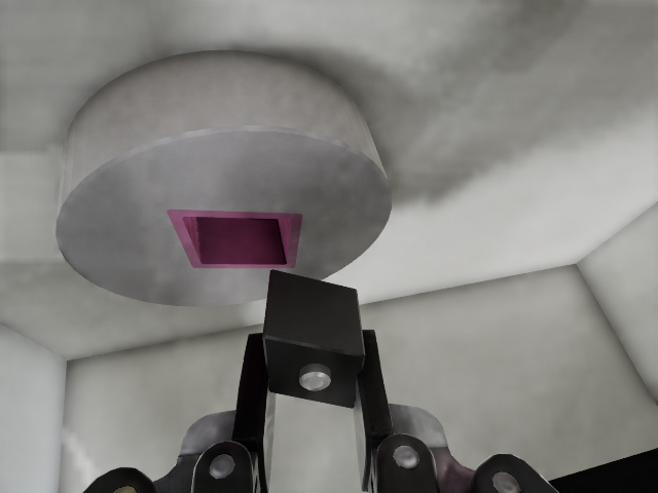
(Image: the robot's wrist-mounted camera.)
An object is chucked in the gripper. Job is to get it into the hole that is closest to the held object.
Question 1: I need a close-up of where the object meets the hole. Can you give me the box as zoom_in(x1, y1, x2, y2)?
zoom_in(120, 140, 420, 440)
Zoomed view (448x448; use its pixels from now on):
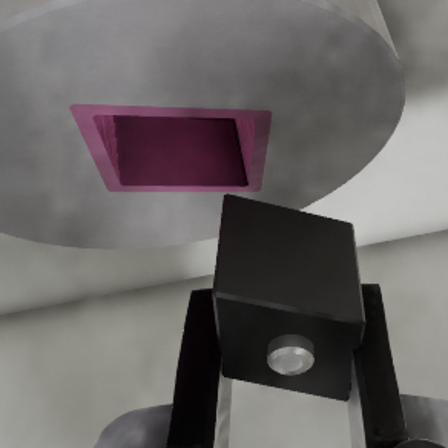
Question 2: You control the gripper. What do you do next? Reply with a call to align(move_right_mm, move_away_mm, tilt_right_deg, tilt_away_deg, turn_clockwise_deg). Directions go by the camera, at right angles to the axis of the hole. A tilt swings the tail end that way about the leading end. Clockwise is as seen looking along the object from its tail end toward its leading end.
align(-16.6, -19.8, 11, 24, 0)
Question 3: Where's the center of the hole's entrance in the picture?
(181, 155)
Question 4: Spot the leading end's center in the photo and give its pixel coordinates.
(286, 250)
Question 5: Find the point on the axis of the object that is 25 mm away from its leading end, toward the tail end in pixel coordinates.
(287, 354)
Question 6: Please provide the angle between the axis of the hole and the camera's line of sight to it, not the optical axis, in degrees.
60°
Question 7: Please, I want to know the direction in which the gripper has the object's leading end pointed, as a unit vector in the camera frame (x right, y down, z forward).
[-0.03, -0.62, 0.79]
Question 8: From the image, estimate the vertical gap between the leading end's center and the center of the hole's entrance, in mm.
15 mm
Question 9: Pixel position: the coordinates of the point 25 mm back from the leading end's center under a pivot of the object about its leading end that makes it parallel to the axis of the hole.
(314, 373)
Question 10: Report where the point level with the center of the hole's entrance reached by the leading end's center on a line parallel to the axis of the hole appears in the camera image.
(272, 185)
